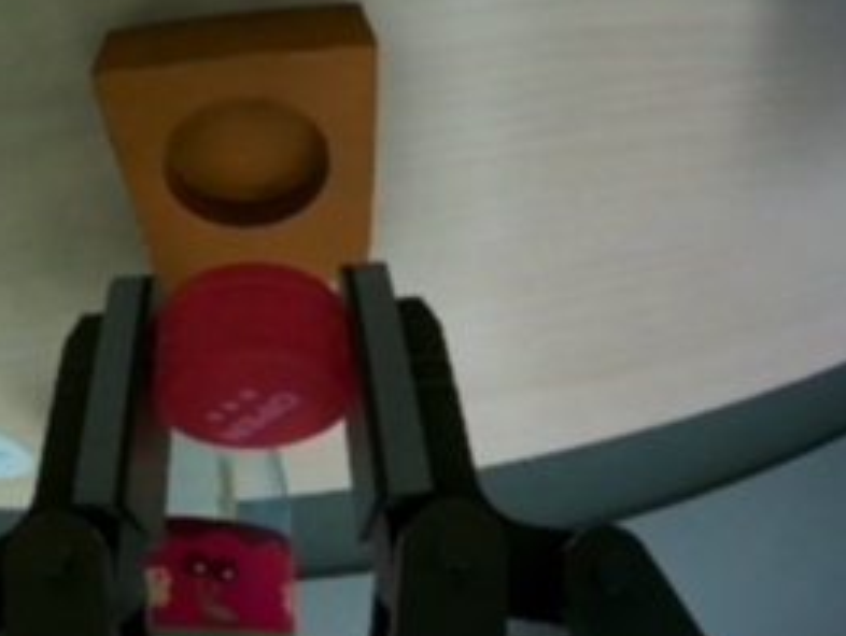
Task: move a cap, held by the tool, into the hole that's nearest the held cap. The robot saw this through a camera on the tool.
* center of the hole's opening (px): (246,167)
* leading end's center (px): (251,325)
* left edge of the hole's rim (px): (161,170)
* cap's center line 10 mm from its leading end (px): (252,380)
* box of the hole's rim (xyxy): [161, 96, 330, 227]
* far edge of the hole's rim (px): (247,227)
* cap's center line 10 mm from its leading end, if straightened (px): (253,381)
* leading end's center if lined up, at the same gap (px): (249,335)
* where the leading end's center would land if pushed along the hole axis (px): (247,157)

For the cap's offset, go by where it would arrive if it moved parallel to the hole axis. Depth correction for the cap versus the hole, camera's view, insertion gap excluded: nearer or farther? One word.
farther

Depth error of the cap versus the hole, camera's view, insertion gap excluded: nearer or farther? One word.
nearer

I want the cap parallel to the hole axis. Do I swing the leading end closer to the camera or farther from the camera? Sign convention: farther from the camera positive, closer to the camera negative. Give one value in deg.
-1

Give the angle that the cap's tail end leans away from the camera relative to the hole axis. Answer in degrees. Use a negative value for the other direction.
-1

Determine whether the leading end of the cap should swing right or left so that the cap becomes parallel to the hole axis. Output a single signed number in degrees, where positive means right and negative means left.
0
